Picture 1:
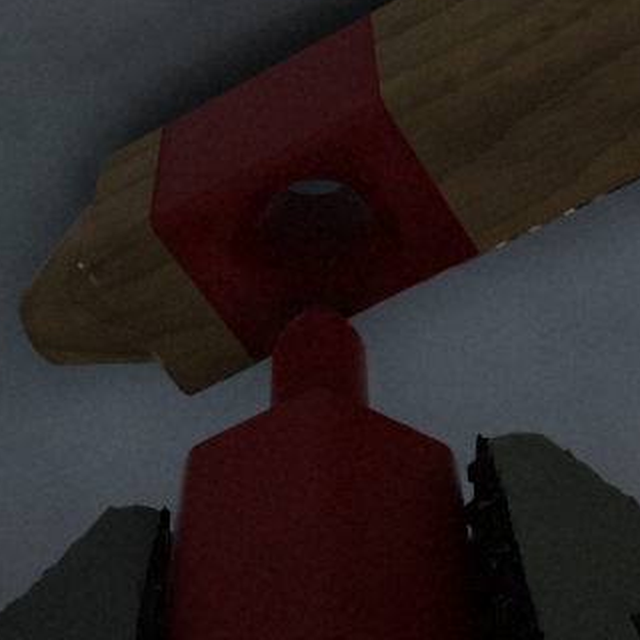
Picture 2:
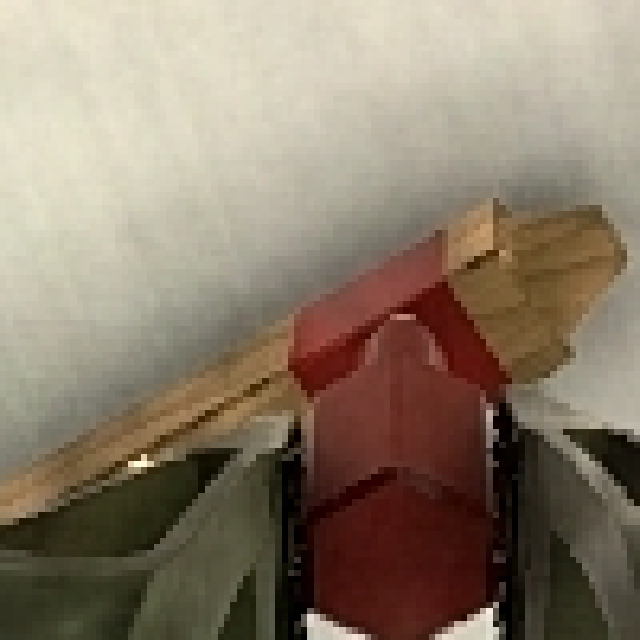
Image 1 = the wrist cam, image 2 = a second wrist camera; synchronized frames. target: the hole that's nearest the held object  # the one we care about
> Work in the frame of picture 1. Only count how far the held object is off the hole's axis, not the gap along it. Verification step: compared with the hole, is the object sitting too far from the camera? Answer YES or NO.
YES
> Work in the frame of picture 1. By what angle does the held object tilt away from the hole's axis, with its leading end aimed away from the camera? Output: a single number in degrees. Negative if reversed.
5
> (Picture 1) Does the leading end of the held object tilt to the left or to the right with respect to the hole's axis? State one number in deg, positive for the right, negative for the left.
1
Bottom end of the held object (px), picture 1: (319, 319)
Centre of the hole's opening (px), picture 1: (317, 242)
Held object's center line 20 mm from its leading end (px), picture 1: (320, 484)
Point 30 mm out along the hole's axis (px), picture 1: (328, 532)
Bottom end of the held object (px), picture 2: (401, 325)
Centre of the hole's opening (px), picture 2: (404, 381)
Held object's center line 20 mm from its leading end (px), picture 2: (400, 422)
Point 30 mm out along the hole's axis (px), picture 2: (396, 519)
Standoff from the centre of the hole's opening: 0 mm
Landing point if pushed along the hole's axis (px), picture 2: (402, 323)
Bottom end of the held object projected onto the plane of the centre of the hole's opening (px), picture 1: (319, 315)
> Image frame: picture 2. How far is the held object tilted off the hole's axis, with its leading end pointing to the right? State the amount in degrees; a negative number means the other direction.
-1
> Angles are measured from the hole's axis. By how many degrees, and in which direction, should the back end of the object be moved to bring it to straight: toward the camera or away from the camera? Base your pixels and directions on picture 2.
4°, toward the camera
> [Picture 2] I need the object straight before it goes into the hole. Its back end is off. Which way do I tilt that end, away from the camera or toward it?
Toward the camera.
